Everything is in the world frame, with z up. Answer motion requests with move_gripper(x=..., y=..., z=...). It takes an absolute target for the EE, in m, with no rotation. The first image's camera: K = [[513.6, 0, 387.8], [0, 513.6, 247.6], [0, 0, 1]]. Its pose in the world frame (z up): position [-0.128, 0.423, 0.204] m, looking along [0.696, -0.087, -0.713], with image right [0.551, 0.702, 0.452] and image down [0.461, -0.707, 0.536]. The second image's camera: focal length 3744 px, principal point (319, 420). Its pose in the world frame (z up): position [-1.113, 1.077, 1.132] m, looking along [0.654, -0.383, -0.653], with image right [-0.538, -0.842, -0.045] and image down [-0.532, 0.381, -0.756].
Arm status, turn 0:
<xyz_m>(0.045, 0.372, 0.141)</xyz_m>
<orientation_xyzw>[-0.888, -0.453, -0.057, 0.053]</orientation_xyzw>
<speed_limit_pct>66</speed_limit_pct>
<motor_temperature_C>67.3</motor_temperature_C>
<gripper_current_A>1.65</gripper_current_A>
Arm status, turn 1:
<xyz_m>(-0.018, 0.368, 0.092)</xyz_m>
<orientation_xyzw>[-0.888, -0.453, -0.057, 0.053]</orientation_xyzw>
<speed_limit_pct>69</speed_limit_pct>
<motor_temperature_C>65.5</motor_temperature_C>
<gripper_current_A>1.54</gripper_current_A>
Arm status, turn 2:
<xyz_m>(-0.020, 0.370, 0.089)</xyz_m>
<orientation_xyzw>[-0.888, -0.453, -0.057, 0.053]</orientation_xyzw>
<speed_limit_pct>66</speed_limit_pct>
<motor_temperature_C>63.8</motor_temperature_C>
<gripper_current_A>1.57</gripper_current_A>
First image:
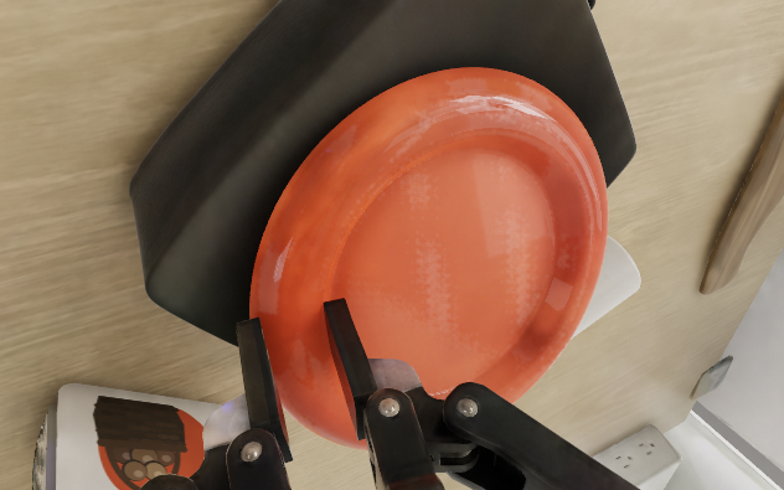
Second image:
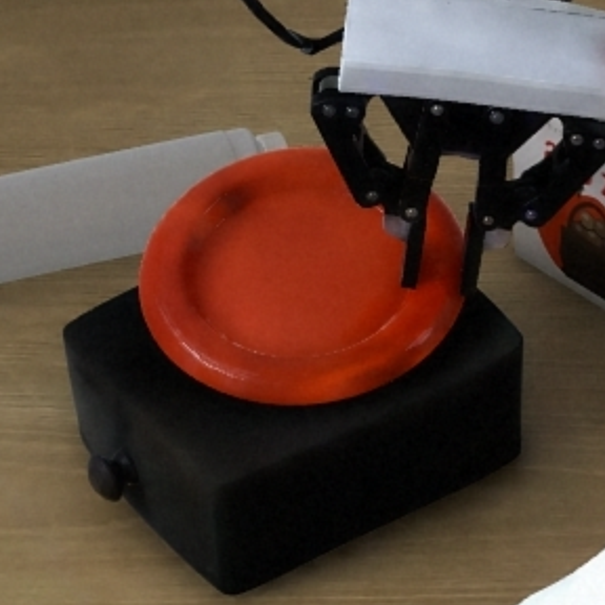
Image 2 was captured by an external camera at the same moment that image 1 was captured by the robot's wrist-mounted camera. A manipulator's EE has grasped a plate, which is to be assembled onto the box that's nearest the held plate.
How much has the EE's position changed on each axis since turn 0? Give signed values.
(-0.065, -0.002, -0.052)
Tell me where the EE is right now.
(-0.020, 0.370, 0.089)
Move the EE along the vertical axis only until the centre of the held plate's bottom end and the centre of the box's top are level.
move_gripper(x=-0.020, y=0.370, z=0.072)
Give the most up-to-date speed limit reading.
66%
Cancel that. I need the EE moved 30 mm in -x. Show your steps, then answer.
Now at (-0.020, 0.370, 0.089)
Move by (-0.030, 0.000, 0.000)
x: -0.020 - 0.030 = -0.050
y: 0.370 + 0.000 = 0.370
z: 0.089 + 0.000 = 0.089
So: move_gripper(x=-0.050, y=0.370, z=0.089)
